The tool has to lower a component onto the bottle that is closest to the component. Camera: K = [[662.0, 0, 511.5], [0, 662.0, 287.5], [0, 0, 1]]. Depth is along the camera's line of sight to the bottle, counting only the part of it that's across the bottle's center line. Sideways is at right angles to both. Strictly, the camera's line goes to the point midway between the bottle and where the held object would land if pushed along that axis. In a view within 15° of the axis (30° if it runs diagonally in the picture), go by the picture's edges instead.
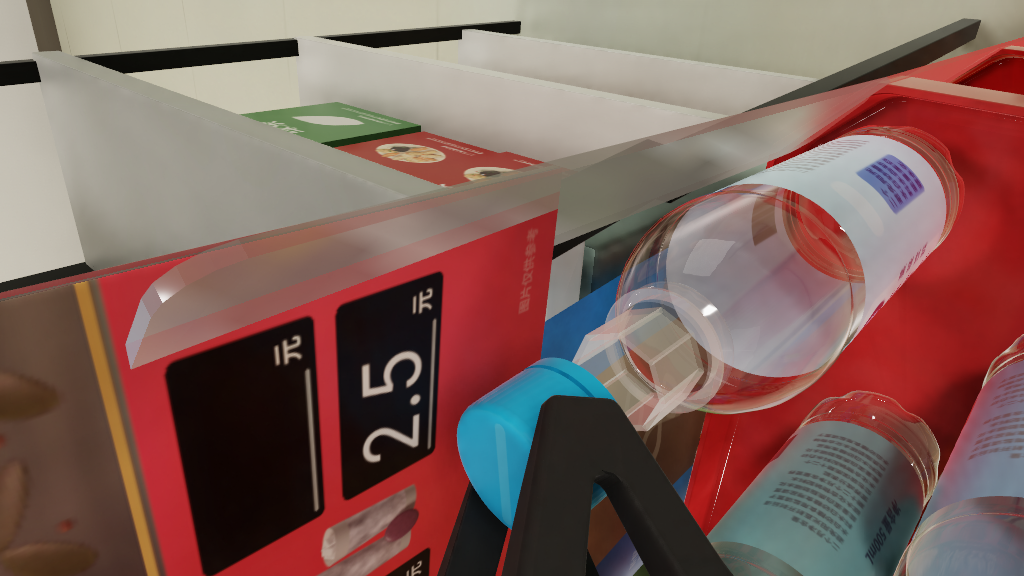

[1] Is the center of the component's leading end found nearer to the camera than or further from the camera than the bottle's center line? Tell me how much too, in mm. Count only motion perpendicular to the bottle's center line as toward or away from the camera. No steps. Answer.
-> Further, 2.4 mm
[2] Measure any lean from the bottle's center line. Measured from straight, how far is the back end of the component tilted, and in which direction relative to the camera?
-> 6°, away from the camera
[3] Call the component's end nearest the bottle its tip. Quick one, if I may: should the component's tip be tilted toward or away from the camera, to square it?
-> Away
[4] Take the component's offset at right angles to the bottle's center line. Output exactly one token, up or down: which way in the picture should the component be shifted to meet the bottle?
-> up
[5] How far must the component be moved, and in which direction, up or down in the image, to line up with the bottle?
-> 1.9 mm up
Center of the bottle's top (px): [615, 382]
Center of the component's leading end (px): [574, 423]
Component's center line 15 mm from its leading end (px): [524, 461]
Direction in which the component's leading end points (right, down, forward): [0.71, -0.36, 0.61]
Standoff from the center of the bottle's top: 14.5 mm
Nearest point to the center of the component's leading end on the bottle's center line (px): [575, 410]
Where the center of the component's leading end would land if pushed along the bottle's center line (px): [614, 394]
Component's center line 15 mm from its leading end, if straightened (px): [527, 457]
